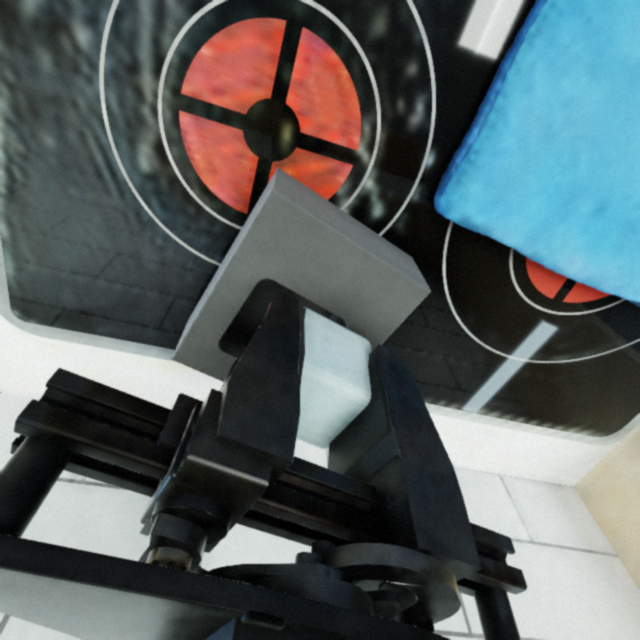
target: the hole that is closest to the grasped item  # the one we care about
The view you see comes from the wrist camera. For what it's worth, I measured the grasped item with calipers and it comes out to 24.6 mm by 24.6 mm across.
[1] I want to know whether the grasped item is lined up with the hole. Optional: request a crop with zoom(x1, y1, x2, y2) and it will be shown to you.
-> zoom(160, 180, 460, 480)
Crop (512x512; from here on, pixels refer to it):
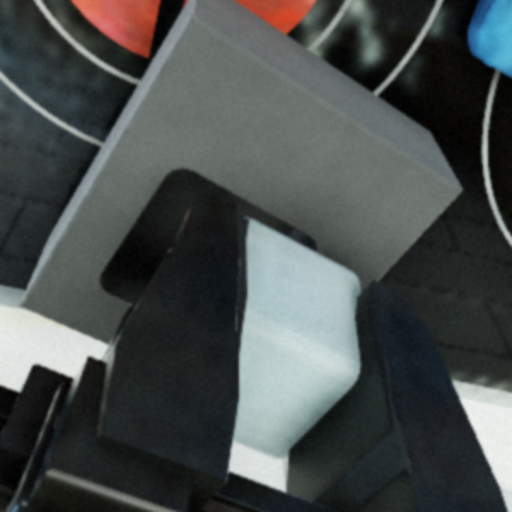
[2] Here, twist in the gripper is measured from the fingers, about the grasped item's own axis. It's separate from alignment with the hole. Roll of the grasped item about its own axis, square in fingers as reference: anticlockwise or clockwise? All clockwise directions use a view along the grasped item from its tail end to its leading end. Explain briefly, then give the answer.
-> Across its leading end, its midline runs from (205, 257) to (323, 315)
Square in the fingers, that would run from (204, 258) to (324, 314)
So it's rolled about 2° clockwise
So: Clockwise
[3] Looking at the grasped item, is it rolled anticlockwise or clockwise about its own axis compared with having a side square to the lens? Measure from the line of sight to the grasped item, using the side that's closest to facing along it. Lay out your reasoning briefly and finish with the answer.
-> Across its leading end, its midline runs from (205, 257) to (323, 315)
Square to the camera, that would run from (197, 282) to (335, 292)
So it's rolled about 28° clockwise
So: Clockwise
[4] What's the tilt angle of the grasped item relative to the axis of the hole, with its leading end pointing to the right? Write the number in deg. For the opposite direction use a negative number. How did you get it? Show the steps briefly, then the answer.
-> Leading end at (266, 287)
20 mm back along its center line: (259, 374)
If it were straight, that would be at (270, 369)
The difference has a component of 10.6 px to the left
At about 6.68 px/mm, that's 10.6 / 6.68 = 1.6 mm
Its tail end leans asin(1.6 / 20) = 5° that way, so its leading end points to the right
So: +5
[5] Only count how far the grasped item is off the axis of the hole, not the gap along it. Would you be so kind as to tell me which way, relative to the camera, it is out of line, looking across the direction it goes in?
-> Away from the camera
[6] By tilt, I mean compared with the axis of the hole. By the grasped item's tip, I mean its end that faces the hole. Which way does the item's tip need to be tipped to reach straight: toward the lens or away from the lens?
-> Away from the lens, by 3°.
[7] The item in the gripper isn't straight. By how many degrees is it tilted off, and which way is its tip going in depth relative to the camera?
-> 3°, tip toward the camera
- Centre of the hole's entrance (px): (207, 265)
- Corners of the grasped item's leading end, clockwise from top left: (241, 207), (363, 272), (287, 354), (173, 301)
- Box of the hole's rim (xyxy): [93, 161, 324, 351]
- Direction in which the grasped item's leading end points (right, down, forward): [0.04, -0.59, 0.80]
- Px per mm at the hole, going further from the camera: 4.6
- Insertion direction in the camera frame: [-0.04, -0.55, 0.83]
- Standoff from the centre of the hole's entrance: 4.5 mm
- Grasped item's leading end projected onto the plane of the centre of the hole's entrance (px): (265, 272)
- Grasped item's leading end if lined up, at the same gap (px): (206, 280)
